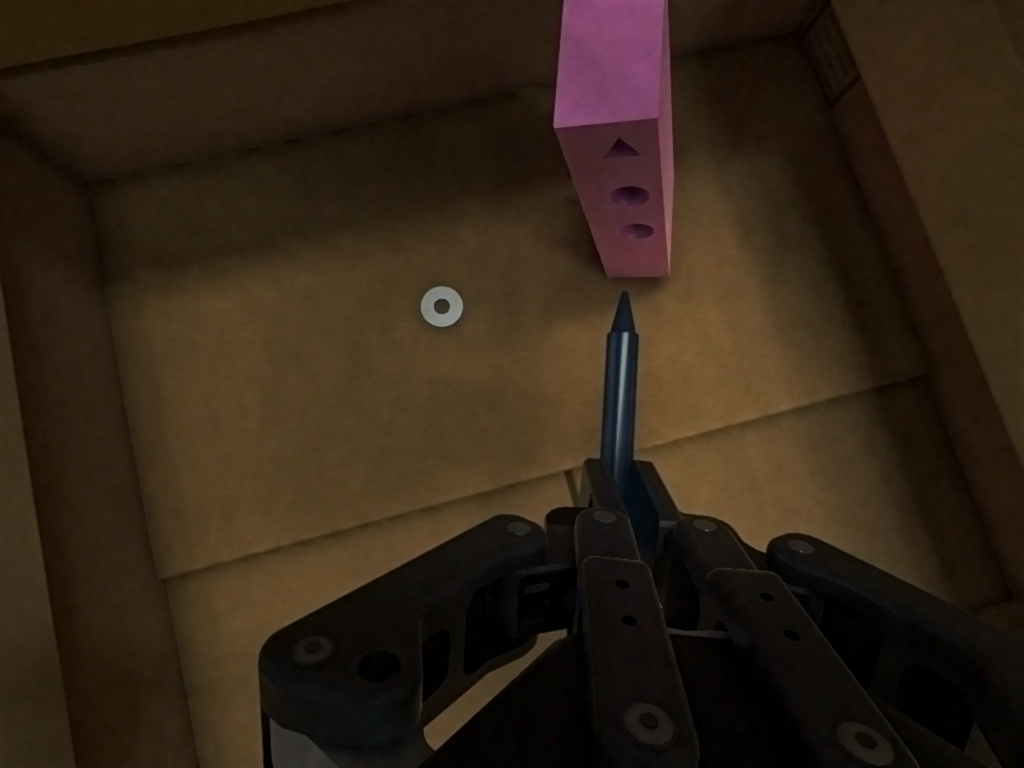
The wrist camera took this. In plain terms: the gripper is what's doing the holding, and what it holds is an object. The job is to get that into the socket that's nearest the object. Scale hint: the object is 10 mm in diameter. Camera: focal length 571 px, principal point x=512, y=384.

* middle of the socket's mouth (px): x=629, y=196
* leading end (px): x=625, y=291
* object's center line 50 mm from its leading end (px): x=617, y=450
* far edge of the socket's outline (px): x=629, y=206
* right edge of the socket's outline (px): x=650, y=196
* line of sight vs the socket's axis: 62°
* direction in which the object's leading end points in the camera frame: [0.08, -0.98, 0.17]
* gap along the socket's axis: 30 mm
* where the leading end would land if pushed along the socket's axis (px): x=630, y=203
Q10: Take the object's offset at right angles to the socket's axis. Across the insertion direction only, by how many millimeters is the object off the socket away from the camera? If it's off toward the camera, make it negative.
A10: +4 mm
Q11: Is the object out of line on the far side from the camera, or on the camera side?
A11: On the far side from the camera, 4 mm.
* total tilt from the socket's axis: 1°
